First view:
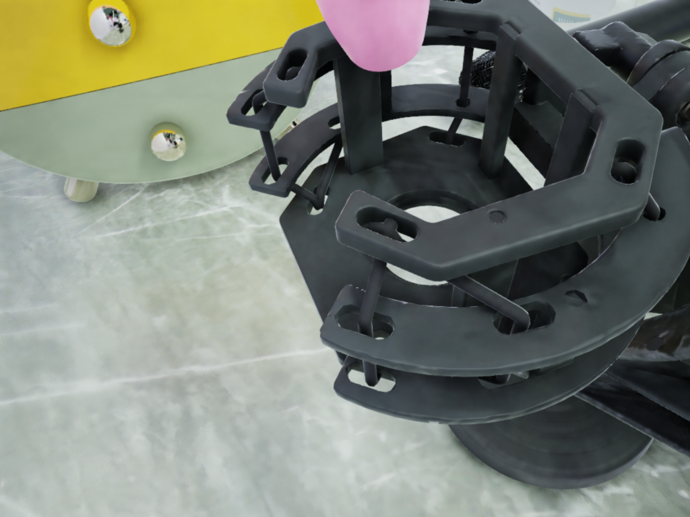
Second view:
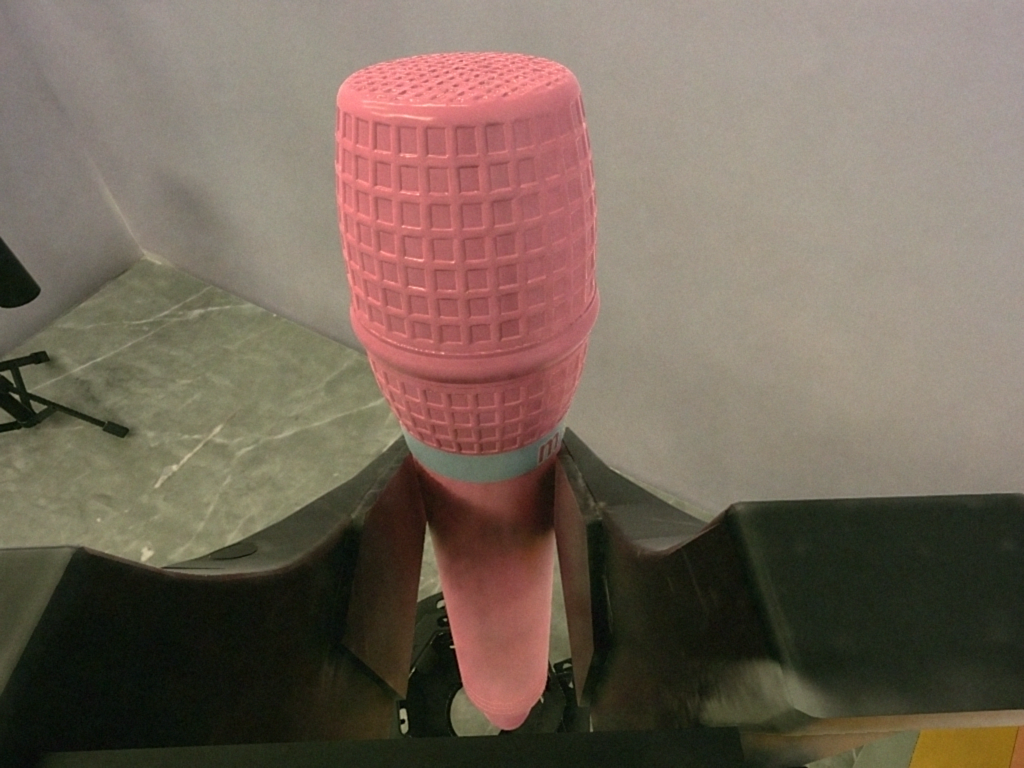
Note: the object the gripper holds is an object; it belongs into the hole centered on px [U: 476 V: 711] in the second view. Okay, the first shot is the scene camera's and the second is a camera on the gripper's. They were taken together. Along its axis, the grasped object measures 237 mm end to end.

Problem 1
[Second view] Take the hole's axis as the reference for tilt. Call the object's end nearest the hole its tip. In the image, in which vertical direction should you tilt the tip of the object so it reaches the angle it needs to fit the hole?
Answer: Up
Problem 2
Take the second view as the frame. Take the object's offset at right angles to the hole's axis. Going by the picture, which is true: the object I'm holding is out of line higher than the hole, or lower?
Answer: lower
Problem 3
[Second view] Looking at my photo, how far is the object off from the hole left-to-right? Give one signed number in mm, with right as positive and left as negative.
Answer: +15.6 mm
